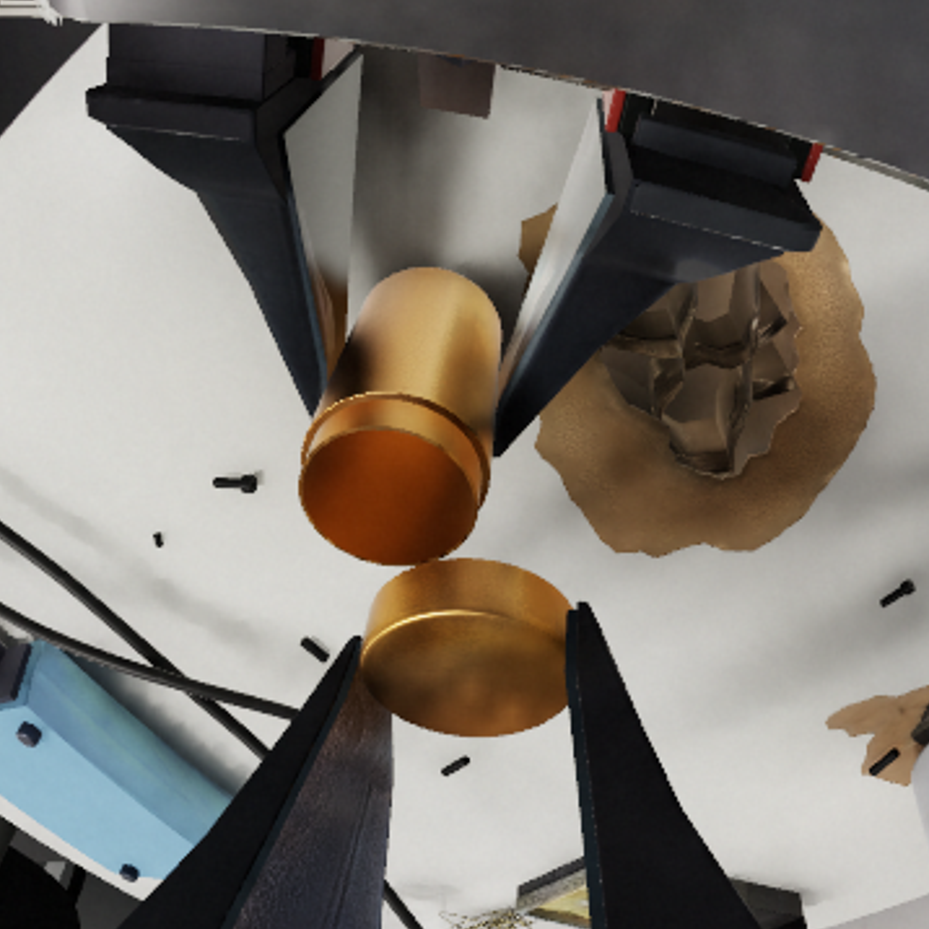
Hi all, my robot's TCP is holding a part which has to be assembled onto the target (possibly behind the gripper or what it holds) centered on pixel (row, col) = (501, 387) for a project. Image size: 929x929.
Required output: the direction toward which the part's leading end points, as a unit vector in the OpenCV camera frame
[0.09, -0.55, 0.83]

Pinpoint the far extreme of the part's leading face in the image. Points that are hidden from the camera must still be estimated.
(458, 689)

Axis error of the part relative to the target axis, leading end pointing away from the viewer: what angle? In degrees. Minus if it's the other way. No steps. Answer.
-0.7

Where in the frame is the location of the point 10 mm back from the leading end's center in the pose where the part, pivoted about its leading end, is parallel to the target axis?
(468, 680)

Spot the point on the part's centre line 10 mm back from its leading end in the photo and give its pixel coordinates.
(468, 681)

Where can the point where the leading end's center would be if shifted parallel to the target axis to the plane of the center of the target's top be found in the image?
(479, 559)

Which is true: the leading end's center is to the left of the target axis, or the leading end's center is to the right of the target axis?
right

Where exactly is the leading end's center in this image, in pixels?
(473, 630)

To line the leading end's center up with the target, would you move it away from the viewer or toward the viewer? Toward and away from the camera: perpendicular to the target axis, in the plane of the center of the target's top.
toward

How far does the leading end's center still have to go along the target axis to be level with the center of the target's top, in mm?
16.4 mm
